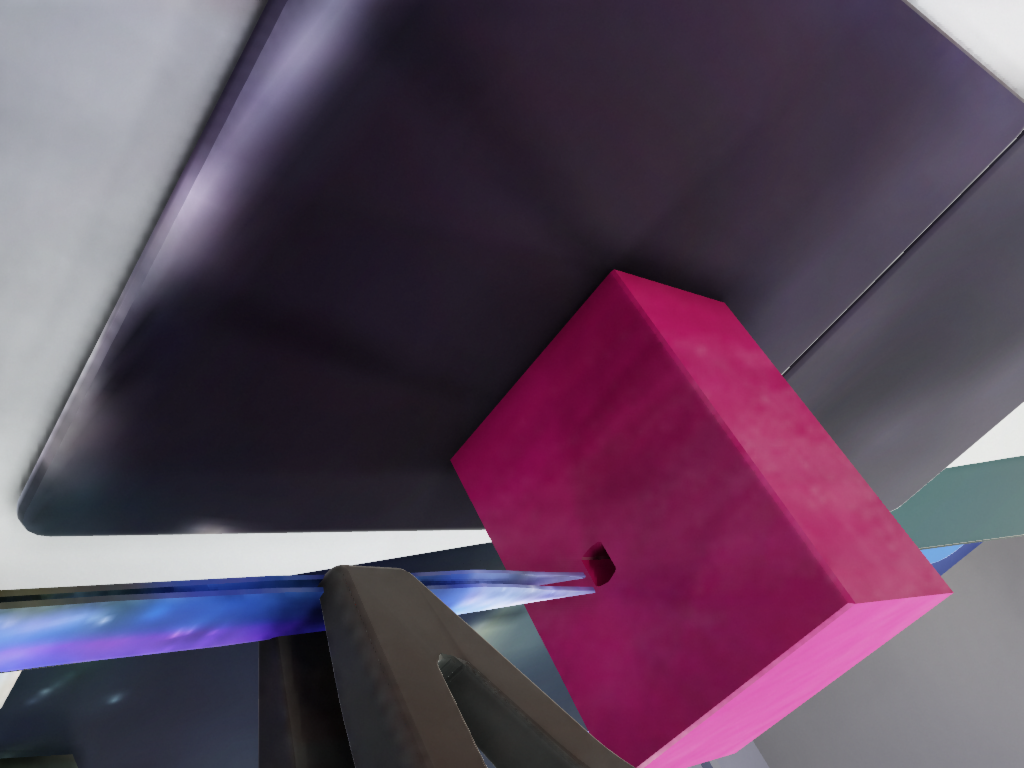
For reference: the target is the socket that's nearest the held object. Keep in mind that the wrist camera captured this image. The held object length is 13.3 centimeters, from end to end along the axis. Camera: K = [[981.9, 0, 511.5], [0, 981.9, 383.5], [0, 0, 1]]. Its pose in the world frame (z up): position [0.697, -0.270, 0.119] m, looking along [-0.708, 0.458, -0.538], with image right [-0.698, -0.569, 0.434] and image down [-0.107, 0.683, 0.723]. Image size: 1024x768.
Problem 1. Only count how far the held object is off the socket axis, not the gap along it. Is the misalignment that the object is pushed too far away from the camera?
Yes

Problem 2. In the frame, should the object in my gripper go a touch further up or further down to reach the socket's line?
up

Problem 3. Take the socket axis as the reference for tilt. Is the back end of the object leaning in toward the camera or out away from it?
toward

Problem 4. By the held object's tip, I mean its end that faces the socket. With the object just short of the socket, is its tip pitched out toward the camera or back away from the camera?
Back away from the camera

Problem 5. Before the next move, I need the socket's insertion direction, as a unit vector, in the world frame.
[-1.00, 0.00, 0.00]

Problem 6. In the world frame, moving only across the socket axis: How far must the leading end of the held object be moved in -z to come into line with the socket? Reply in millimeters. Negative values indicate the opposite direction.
+2

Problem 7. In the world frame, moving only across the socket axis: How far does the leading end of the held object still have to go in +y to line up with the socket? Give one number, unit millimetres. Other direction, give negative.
-3

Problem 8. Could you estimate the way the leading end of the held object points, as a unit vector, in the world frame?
[-0.96, 0.24, -0.17]

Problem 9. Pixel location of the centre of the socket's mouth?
x=598, y=564

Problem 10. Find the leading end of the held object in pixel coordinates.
x=588, y=582

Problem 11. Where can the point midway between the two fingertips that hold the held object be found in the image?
x=331, y=594

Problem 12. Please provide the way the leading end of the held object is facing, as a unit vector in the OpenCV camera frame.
[0.45, 0.14, 0.88]

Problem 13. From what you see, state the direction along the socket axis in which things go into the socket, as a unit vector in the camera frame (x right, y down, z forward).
[0.70, 0.11, 0.71]

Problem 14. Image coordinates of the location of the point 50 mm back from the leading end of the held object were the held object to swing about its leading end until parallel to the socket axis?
x=378, y=594

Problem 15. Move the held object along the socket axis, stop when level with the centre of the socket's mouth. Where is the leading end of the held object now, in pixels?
x=596, y=582
